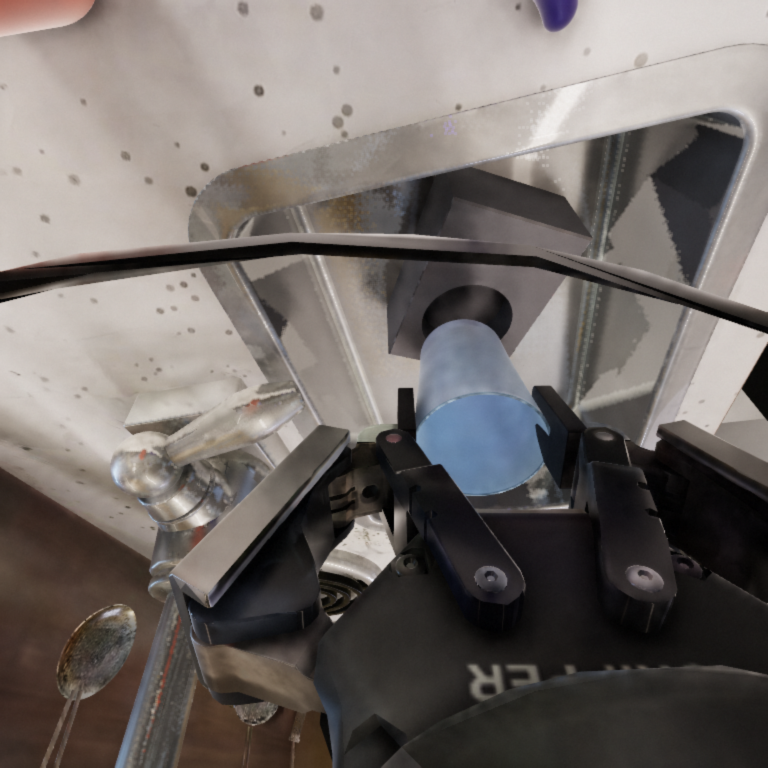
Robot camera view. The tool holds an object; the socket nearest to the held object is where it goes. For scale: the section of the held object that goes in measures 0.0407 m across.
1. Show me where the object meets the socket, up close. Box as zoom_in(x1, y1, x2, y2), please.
zoom_in(300, 200, 660, 560)
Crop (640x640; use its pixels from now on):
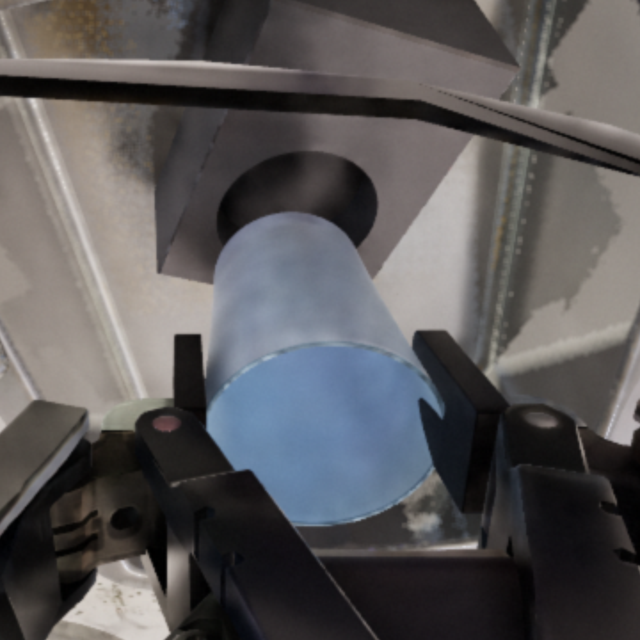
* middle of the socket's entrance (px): (296, 218)
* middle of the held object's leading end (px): (286, 275)
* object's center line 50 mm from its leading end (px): (310, 391)
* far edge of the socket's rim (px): (307, 273)
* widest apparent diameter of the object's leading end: 146 px
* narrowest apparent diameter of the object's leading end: 123 px
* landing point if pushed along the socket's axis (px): (280, 247)
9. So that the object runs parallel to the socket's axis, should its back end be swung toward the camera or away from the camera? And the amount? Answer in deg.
away, 14°
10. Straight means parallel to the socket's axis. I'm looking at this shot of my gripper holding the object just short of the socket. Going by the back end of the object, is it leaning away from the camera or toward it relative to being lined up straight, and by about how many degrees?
Toward the camera, 14°
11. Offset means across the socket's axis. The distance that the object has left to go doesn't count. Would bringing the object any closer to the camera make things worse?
No
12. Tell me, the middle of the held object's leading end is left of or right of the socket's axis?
left
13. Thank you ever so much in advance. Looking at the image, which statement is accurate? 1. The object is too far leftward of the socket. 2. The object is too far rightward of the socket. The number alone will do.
1
